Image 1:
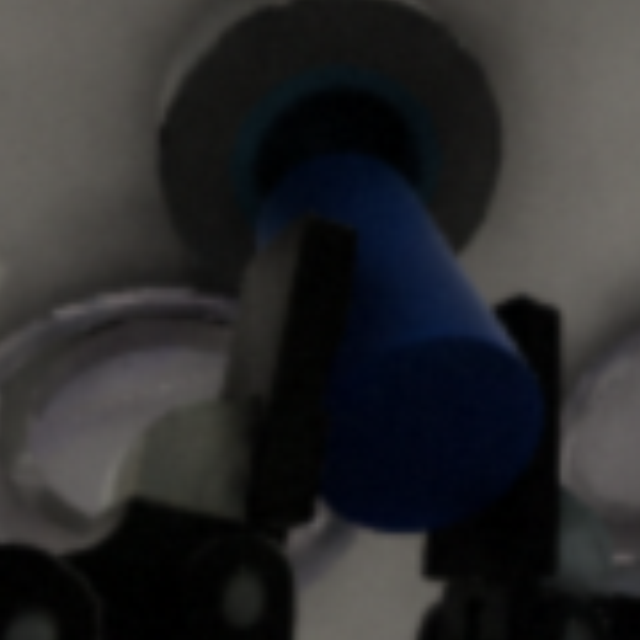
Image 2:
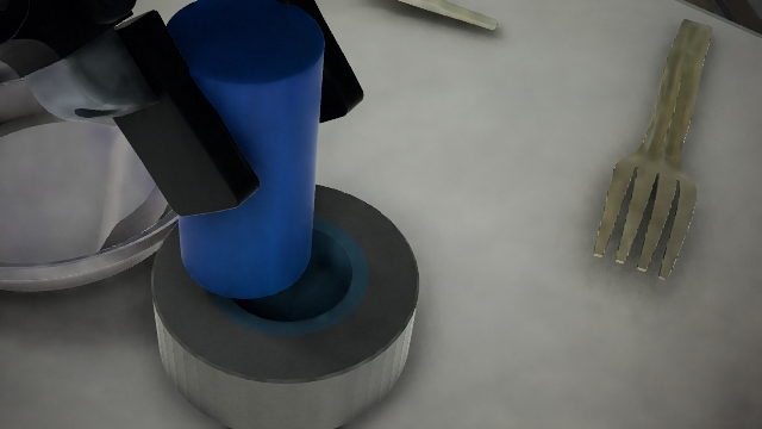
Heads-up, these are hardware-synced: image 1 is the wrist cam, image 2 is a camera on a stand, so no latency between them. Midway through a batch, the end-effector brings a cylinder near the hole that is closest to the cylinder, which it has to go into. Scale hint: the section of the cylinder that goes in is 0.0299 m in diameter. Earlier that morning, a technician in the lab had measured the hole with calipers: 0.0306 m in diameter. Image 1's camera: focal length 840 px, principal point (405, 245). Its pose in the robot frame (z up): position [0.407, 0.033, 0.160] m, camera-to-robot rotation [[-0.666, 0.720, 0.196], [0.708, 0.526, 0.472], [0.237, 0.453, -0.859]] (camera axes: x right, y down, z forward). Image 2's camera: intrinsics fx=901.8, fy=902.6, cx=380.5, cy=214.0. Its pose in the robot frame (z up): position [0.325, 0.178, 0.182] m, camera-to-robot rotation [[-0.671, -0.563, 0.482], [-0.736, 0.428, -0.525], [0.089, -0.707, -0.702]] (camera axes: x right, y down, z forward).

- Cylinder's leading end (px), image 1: (339, 230)
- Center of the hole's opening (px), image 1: (338, 170)
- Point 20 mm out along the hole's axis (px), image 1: (360, 217)
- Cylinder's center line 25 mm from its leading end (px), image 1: (368, 297)
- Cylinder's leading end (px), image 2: (246, 250)
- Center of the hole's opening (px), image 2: (287, 270)
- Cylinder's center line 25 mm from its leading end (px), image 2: (247, 171)
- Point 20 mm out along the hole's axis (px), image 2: (289, 210)
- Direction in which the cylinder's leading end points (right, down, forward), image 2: [-0.11, 0.70, 0.71]
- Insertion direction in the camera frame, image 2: [-0.09, 0.71, 0.70]
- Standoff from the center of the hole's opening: 4.4 mm
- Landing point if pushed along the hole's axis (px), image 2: (246, 262)
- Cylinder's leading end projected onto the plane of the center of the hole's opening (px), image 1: (335, 219)
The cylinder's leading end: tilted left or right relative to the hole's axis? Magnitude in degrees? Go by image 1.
1° left
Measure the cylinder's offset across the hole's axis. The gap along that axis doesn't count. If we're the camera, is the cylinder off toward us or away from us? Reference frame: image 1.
away from us
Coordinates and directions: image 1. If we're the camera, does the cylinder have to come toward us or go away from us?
toward us
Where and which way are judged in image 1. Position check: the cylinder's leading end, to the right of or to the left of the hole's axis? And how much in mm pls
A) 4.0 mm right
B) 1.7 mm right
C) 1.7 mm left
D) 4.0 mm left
D
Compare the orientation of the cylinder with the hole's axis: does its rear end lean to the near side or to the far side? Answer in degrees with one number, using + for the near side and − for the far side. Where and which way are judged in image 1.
1
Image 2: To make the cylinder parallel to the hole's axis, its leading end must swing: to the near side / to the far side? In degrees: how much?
1° to the near side
